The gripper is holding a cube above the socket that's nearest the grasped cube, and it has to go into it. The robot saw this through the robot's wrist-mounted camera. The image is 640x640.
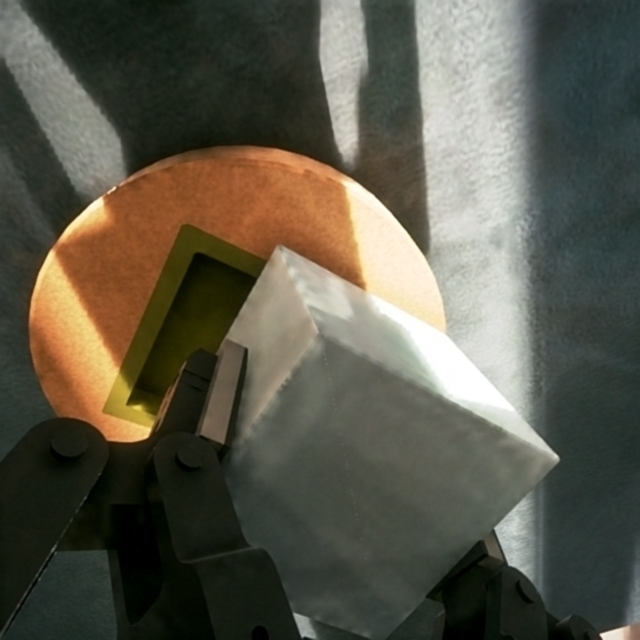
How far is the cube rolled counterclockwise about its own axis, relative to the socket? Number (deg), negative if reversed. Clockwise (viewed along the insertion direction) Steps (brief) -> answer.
Across its leading end, its midline runs from [229, 329] to [392, 406]
Matched to the socket, that would run from [227, 332] to [393, 403]
So it's rolled about 2° clockwise
Final answer: -2
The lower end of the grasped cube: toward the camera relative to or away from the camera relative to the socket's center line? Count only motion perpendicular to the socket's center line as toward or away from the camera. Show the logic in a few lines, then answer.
Leading end at [315, 370], socket at [248, 369]
Gap along the axis ≈ 13.4 mm
Pushed straight in, it lands at [312, 350]
Its miss has a component of 16.7 px toward the camera
Scale that way ≈ 2.11 px/mm
Offset = 16.7 / 2.11 = 7.9 mm
Final answer: toward
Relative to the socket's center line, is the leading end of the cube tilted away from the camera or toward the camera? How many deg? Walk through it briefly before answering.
Leading end at [315, 370]
50 mm back along its center line: [332, 464]
If it were straight, that would be at [331, 478]
The difference has a component of 13.3 px toward the camera
At about 2.66 px/mm, that's 13.3 / 2.66 = 5.0 mm
Its back end leans asin(5.0 / 50) = 6° that way, so its leading end points away from the camera
Final answer: 6 degrees away
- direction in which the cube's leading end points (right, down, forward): [-0.10, -0.40, 0.91]
